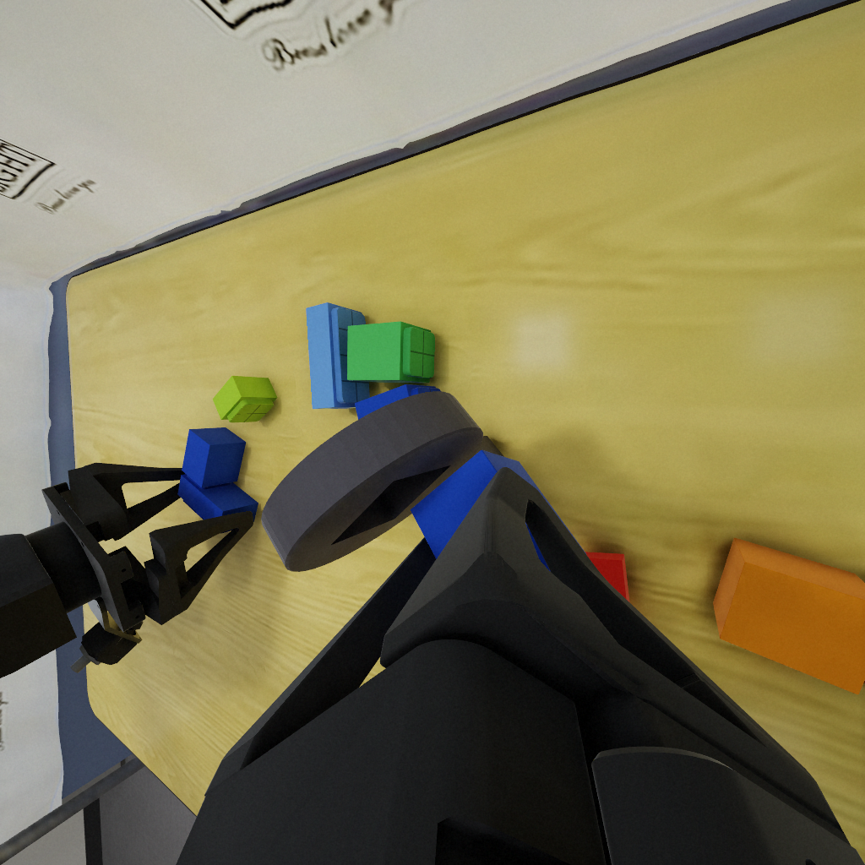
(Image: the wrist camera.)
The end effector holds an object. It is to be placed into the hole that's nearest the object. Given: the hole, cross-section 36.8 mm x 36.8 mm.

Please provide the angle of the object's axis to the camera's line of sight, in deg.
71
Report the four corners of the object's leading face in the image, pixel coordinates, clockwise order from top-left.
(409,509), (481,449), (519,461), (456,510)
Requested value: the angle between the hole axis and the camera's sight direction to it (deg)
78
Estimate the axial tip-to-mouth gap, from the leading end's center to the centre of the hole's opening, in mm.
11.1
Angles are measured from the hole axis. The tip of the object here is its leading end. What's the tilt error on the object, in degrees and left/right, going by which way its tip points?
6° right
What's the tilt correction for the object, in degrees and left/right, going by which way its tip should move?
6° left
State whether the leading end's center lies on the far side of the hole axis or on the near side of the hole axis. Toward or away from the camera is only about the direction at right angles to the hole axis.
Near side
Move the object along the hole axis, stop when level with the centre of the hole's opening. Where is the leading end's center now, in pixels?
(448,459)
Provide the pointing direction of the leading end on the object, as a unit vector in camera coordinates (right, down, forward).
[-0.47, -0.75, 0.46]
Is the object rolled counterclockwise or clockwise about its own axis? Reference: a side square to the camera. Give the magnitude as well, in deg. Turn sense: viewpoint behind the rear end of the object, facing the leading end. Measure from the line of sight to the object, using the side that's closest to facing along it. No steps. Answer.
21° counterclockwise
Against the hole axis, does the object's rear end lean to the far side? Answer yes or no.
No
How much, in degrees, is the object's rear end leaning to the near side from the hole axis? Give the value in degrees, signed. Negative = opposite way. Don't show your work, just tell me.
+10
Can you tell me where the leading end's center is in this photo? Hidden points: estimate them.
(467,484)
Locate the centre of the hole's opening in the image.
(394,503)
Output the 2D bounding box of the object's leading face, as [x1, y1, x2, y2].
[409, 449, 519, 510]
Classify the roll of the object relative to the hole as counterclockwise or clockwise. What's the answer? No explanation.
Clockwise
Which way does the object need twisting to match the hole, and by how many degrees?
Counterclockwise, 7°
